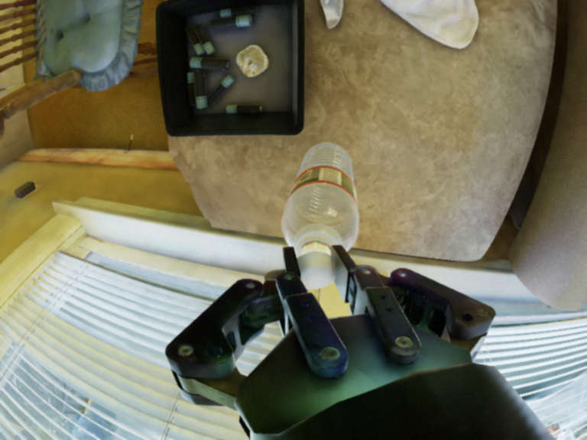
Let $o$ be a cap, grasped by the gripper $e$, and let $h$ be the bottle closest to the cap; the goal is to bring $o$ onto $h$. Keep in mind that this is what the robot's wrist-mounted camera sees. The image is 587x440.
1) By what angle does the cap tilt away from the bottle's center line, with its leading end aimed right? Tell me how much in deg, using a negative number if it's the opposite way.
-14
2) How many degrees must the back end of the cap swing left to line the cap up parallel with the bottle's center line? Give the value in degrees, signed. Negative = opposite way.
+14
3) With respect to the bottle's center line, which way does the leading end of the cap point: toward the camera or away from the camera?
toward
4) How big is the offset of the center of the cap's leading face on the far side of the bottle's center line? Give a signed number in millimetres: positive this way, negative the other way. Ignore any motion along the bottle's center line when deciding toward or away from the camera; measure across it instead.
-3
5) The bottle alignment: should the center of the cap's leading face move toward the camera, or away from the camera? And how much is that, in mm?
away, 3 mm
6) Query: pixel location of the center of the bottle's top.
(315, 262)
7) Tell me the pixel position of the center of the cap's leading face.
(313, 265)
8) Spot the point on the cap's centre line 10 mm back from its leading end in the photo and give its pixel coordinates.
(315, 278)
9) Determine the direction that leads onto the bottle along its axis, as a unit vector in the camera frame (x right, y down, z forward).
[0.15, -0.53, 0.83]
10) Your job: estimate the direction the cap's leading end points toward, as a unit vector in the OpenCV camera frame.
[-0.09, -0.69, 0.72]
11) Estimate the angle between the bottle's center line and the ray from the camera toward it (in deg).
42°
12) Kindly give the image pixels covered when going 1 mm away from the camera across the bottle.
1.1
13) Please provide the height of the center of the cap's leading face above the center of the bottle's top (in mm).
7 mm
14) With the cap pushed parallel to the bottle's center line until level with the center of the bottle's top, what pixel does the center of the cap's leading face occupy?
(314, 258)
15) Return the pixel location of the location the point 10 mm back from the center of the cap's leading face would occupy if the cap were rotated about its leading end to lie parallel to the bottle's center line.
(311, 276)
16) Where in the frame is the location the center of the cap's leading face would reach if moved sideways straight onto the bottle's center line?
(314, 269)
